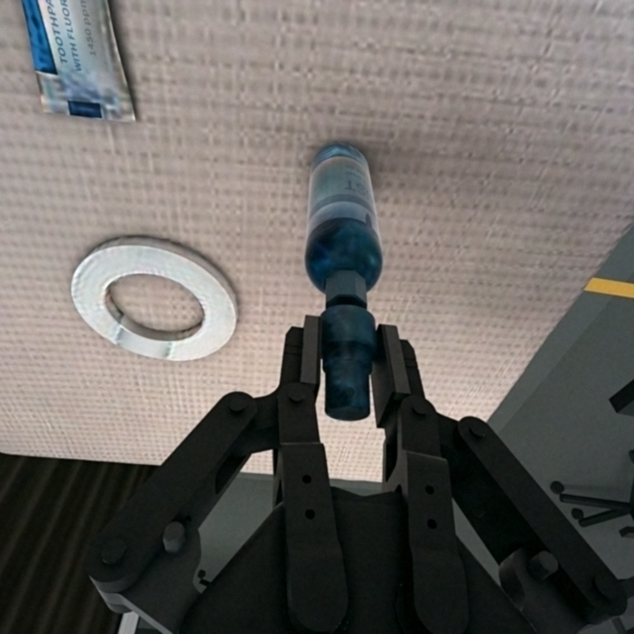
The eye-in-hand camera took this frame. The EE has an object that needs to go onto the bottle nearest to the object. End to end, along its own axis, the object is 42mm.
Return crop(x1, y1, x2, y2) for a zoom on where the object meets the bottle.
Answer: crop(260, 250, 450, 440)
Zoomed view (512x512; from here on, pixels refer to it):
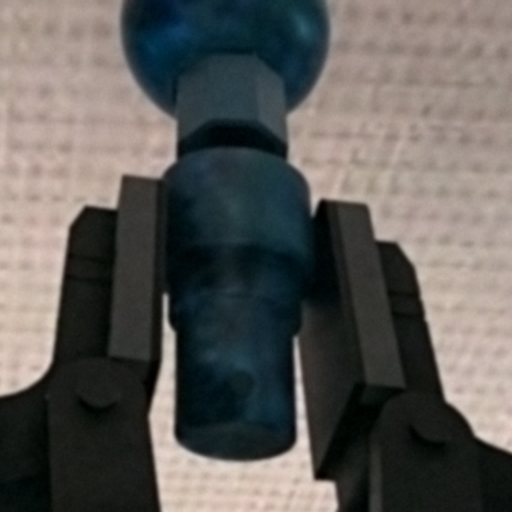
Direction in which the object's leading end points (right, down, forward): [0.06, -0.83, 0.56]

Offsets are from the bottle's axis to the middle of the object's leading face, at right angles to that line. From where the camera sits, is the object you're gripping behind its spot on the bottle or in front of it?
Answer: Behind

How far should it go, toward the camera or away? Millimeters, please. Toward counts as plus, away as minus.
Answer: +2.3 mm
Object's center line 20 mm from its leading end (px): (231, 301)
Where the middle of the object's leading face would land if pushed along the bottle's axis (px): (233, 173)
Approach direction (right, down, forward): [0.02, -0.69, 0.73]
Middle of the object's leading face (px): (234, 189)

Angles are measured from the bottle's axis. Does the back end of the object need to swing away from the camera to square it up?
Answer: No

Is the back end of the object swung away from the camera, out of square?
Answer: Yes
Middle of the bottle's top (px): (231, 163)
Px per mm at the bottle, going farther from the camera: 4.6

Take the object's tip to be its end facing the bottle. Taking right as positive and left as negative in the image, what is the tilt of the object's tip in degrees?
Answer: 3.2°

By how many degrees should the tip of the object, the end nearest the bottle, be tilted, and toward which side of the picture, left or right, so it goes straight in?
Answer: 3.2° to the left
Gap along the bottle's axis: 3.6 mm
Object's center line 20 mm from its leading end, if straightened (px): (238, 284)
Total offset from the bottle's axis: 2.3 mm
